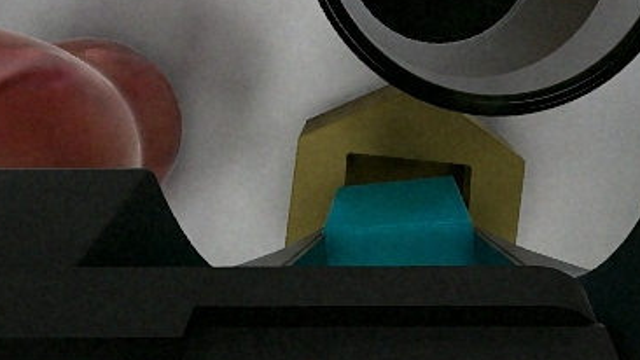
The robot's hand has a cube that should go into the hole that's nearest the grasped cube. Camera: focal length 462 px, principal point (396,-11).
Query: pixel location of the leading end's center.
(402,234)
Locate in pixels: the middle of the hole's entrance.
(405,216)
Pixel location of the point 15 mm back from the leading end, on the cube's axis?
(404,254)
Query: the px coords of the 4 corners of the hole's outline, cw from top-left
(347,152), (477,165), (463,280), (333,269)
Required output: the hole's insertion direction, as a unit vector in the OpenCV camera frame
[-0.06, 0.00, 1.00]
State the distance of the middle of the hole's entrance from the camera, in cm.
19.5 cm
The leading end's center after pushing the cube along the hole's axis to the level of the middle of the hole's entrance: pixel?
(401,229)
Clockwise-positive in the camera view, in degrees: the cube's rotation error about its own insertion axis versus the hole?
-12°
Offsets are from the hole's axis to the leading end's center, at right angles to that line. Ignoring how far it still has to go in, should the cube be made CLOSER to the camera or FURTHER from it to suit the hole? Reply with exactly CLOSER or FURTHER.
CLOSER
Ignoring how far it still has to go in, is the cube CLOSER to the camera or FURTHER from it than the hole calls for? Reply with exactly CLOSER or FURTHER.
FURTHER
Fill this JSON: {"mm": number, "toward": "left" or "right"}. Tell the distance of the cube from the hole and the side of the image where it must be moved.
{"mm": 2.3, "toward": "right"}
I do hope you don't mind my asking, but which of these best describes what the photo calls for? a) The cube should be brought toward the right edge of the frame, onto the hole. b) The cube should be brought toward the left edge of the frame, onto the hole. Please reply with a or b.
a
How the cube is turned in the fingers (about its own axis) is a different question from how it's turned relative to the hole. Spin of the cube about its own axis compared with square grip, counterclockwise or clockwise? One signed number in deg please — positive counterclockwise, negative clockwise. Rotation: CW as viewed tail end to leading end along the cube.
5
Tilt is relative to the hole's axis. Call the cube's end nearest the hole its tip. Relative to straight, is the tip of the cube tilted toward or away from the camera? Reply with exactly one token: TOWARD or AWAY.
AWAY
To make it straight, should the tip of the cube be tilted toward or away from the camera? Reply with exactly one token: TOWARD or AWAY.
TOWARD
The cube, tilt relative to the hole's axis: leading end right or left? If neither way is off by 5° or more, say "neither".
neither
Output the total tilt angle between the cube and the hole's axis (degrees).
4
